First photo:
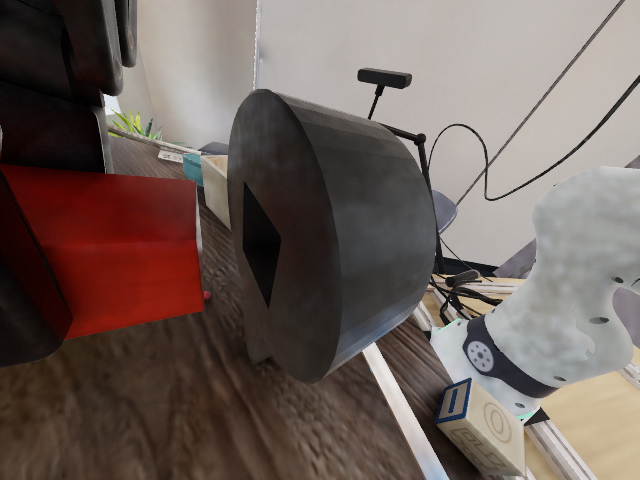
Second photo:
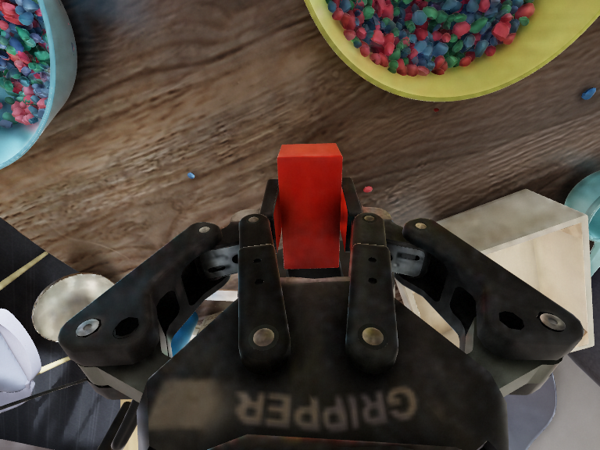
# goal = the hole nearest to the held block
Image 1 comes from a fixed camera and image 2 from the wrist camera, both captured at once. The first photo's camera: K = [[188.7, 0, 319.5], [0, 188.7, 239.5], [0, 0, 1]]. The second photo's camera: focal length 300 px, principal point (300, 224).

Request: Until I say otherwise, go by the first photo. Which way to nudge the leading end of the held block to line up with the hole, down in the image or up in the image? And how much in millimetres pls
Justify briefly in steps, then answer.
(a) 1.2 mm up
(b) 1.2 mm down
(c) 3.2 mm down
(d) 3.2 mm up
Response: Leading end at (200, 244), hole at (256, 245)
Gap along the axis ≈ 17.3 mm
Pushed straight in, it lands at (256, 236)
Its miss has a component of 8.7 px up in the image
Scale that way ≈ 2.73 px/mm
Offset = 8.7 / 2.73 = 3.2 mm
Final answer: c
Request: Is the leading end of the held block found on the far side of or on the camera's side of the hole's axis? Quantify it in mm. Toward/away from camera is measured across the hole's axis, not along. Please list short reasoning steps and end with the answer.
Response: The first photo: leading end at (200, 244), hole at (256, 245)
The second photo: leading end at (310, 254), hole at (313, 275)
Let g be the gap along the axis, d the offset away from the first photo's camera, and s the offset downward in the first photo
s ≈ -3.2 mm
In the first photo it looks 16.0 mm out along the axis: 0.96 g + 0.26 d + 0.01 s = 16.0
In the second photo it looks 0.1 mm across the axis (right is positive): 0.76 d - 0.64 s = 0.1
Solving: g = 17.4 mm, d = -2.6 mm
Final answer: 2.6 mm to the camera's side
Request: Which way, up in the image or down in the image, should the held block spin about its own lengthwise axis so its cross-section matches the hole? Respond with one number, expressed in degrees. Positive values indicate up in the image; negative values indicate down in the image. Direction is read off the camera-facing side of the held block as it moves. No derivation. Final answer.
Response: 1
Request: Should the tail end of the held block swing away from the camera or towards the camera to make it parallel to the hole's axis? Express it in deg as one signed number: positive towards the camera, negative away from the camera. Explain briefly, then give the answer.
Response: If it were straight, the held block would be seen about 88° from end-on
It's seen about 92° from end-on
Its tail end leans 92 - 88 = 4° away from the camera, so its leading end points towards the camera
Final answer: 4
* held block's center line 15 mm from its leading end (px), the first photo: (134, 248)
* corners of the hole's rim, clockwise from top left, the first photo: (243, 179), (281, 238), (268, 310), (242, 248)
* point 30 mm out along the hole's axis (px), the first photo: (150, 263)
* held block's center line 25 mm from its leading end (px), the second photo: (310, 214)
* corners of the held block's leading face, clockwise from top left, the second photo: (286, 242), (334, 241), (339, 268), (284, 269)
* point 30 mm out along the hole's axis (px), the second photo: (307, 231)
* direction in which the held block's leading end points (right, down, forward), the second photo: [0.03, 0.90, 0.44]
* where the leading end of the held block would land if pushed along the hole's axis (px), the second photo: (314, 279)
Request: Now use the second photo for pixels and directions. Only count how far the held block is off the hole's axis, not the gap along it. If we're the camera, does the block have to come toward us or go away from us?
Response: away from us
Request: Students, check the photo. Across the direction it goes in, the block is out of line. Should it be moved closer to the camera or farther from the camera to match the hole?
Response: Farther
